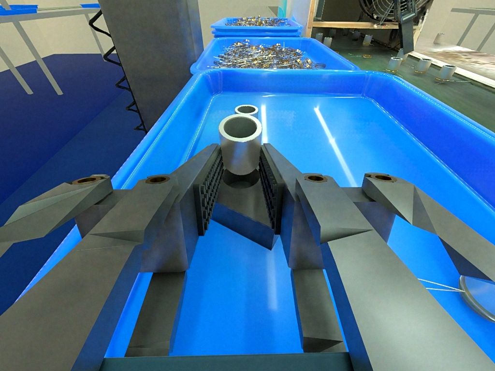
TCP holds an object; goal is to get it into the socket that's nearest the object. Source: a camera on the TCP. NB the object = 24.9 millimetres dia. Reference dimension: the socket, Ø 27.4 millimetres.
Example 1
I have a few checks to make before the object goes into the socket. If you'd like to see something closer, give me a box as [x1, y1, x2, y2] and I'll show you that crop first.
[200, 100, 310, 210]
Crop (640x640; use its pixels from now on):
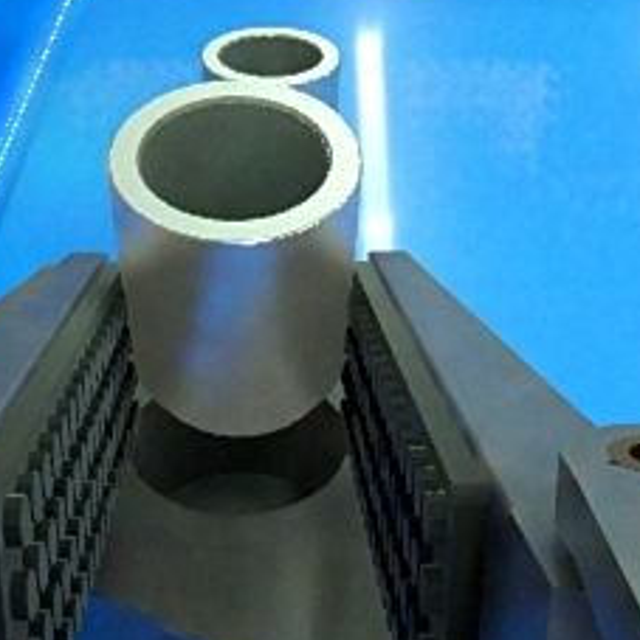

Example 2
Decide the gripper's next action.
Tilt the object's top 11° farther from the camera, pivoting on its lower end. Then push it straight in.
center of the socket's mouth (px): (238, 437)
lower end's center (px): (239, 368)
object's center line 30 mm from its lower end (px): (235, 164)
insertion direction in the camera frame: [0.00, 0.72, 0.69]
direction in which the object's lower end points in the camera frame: [-0.01, 0.58, 0.81]
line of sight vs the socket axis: 49°
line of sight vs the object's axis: 42°
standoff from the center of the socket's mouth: 10 mm
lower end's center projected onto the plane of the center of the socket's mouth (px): (241, 434)
